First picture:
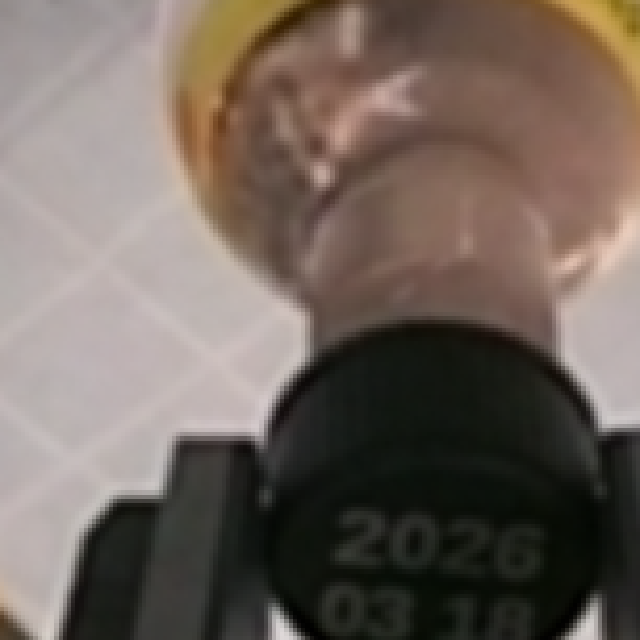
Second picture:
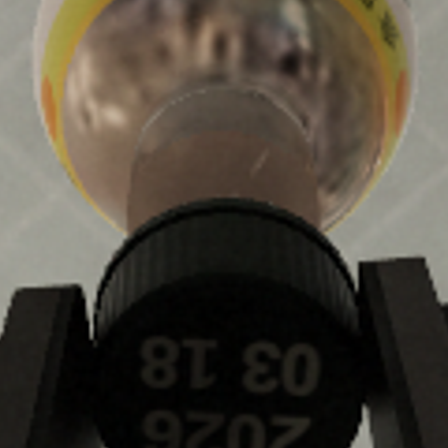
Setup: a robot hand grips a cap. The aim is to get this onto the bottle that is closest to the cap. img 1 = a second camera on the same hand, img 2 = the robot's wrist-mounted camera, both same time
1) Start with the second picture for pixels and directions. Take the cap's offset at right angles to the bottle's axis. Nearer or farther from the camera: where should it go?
nearer
